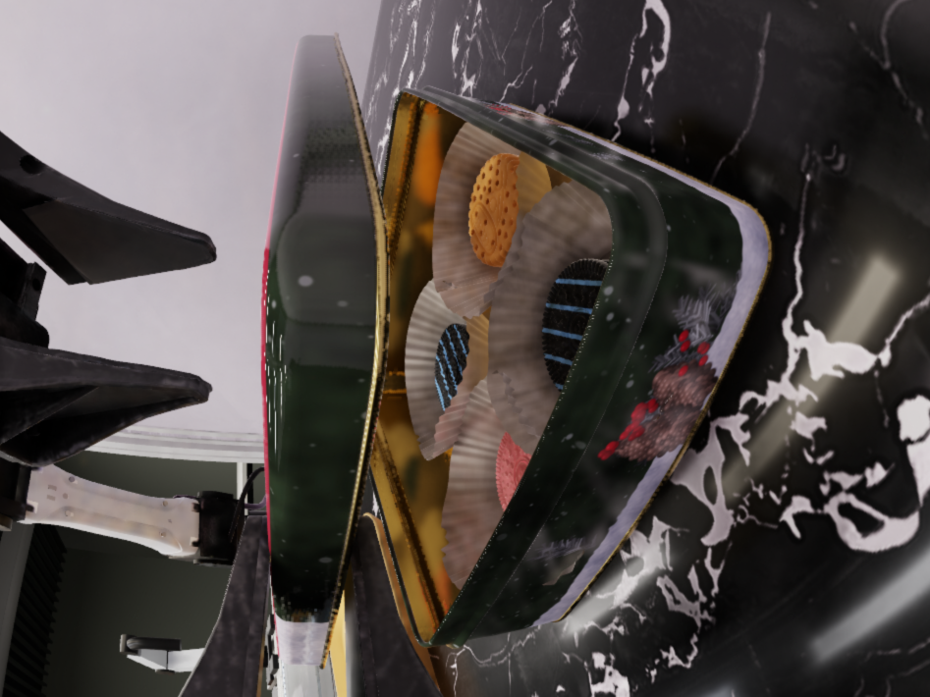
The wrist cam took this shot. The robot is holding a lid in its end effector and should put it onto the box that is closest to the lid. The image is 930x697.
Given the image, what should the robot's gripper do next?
Swing the lid's rear end 9° towards the camera, pivoting on its leading end. Twist it 9° counterclockwise, as seen from its rear end. Shift the lid 14.8 mm away from the camera. Then slide it straight on.

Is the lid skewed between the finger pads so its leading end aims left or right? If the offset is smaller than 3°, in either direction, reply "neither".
Right
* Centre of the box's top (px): [416, 343]
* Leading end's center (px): [337, 342]
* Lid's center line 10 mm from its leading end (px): [306, 342]
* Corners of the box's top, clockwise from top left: [397, 81], [637, 200], [419, 660], [343, 384]

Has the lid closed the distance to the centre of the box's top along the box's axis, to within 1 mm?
No
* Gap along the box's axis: 33.4 mm
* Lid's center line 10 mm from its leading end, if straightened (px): [306, 341]
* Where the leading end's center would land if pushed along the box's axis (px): [431, 344]
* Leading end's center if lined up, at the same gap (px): [328, 341]
